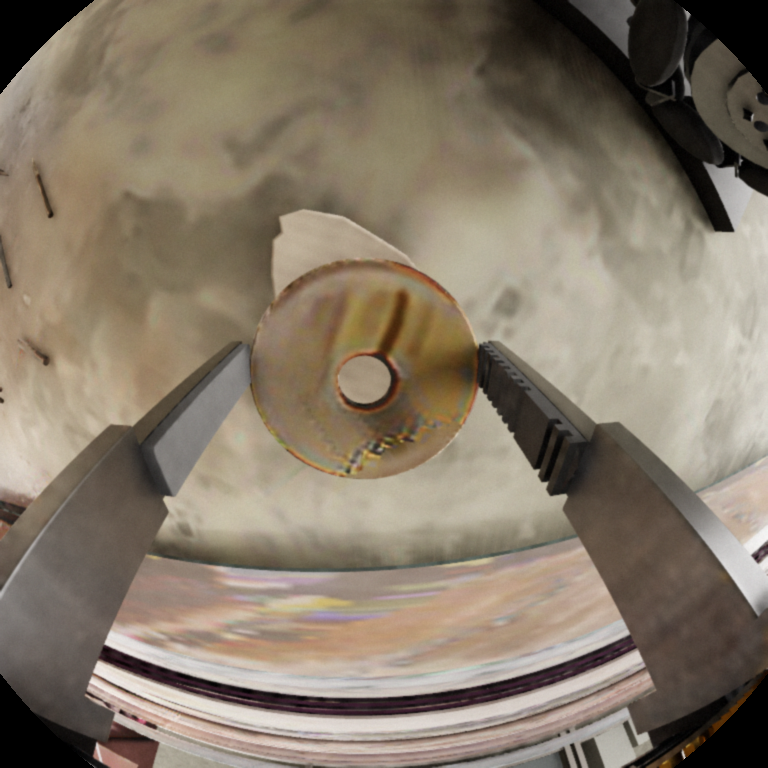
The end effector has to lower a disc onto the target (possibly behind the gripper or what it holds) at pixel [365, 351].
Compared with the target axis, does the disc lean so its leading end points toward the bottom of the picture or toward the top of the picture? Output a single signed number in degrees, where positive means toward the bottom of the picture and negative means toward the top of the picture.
-0.2
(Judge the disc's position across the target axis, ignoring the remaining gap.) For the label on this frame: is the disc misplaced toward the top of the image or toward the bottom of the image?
Top
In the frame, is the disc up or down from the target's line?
It's up from the line in the frame.
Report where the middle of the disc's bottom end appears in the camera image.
[364, 379]
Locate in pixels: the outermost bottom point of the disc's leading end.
[366, 476]
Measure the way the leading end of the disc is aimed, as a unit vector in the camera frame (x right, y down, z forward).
[-0.05, -0.33, 0.94]
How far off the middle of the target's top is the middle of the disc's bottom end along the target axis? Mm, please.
Unclear when looking along the axis: probably 50 to 66 mm. A look from the side would help.
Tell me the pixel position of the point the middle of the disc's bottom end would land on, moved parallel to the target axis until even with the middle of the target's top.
[366, 342]
